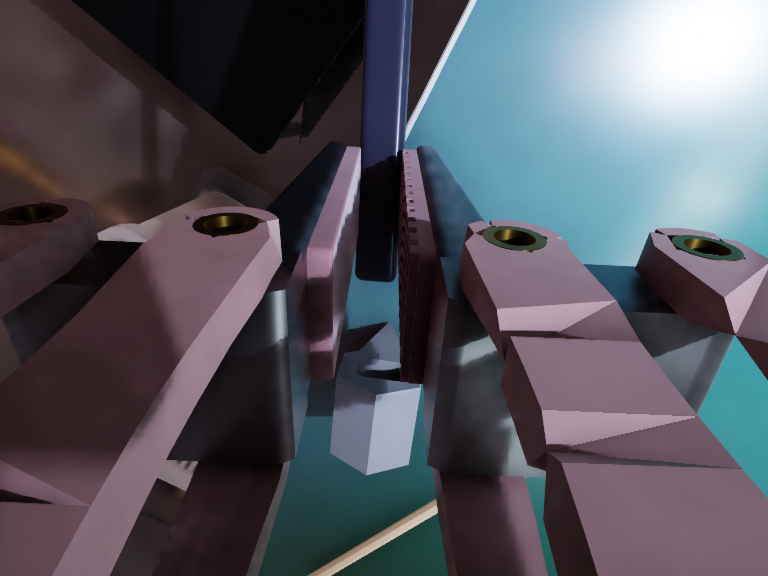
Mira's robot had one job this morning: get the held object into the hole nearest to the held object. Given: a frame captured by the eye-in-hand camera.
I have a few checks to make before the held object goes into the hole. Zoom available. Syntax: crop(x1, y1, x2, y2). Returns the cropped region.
crop(240, 130, 590, 480)
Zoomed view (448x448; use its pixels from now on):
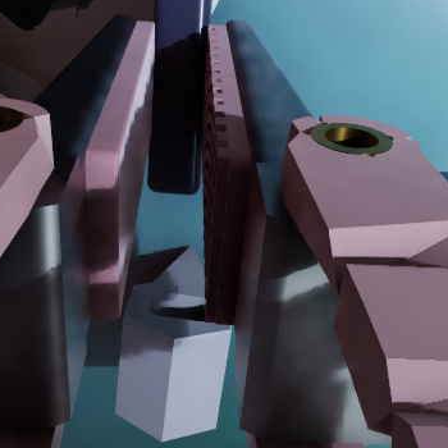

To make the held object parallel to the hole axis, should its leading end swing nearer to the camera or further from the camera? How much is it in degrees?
10° further

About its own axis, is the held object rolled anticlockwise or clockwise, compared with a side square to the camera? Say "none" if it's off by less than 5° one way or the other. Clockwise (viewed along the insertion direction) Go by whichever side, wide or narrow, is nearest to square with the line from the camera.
Clockwise

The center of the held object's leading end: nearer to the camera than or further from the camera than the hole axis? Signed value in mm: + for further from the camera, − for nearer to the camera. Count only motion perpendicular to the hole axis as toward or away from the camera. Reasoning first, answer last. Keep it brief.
Leading end at [174, 193], hole at [180, 306]
Gap along the axis ≈ 21.6 mm
Pushed straight in, it lands at [163, 293]
Its miss has a component of 10.1 px further from the camera
Scale that way ≈ 2.6 px/mm
Offset = 10.1 / 2.6 = 3.9 mm
Answer: 3.9

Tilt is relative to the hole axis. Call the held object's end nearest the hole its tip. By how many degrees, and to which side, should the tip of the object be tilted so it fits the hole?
4° to the left

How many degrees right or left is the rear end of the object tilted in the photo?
4° left.

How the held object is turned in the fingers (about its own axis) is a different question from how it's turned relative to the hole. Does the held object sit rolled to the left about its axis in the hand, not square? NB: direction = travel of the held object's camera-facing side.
Yes

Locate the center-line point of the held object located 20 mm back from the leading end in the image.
[179, 83]

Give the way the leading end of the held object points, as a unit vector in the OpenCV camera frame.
[-0.05, 0.98, 0.20]

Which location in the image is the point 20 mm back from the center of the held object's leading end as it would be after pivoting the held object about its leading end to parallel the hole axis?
[186, 86]

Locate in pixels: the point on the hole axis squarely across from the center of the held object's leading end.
[193, 202]
